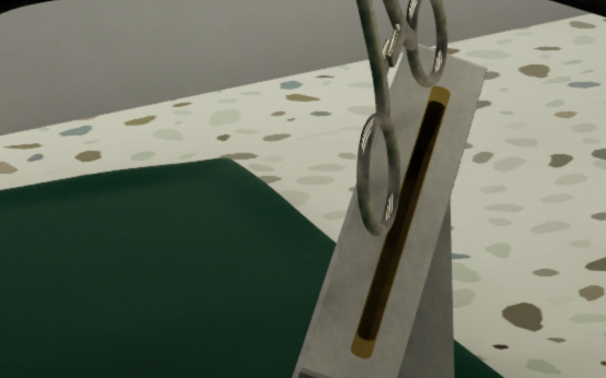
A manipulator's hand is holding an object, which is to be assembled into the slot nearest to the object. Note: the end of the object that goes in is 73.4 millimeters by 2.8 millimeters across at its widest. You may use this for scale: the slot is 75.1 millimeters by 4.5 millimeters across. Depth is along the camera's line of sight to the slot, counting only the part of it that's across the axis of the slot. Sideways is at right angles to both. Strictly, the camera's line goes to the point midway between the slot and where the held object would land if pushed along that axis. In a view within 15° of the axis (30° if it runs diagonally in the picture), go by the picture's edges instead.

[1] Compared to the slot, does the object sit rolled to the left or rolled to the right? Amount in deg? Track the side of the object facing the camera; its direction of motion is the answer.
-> Right, 0.1 degrees
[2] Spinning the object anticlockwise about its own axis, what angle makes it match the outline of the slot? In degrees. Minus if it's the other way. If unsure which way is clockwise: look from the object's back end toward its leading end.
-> -0.1
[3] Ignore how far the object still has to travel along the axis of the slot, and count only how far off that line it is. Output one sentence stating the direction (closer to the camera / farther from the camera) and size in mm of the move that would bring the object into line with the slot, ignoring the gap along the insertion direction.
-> Move it 6 mm closer to the camera.
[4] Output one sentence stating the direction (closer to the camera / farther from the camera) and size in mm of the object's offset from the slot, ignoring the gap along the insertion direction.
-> The object is 6 mm farther from the camera.
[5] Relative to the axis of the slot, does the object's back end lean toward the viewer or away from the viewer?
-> Away
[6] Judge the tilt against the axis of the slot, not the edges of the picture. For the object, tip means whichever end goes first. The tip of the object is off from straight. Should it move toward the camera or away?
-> away
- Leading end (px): (415, 144)
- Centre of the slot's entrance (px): (403, 215)
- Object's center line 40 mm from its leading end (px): (381, 18)
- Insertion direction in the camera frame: [-0.19, 0.53, 0.83]
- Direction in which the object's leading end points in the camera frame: [0.23, 0.69, 0.69]
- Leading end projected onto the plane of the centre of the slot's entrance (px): (396, 189)
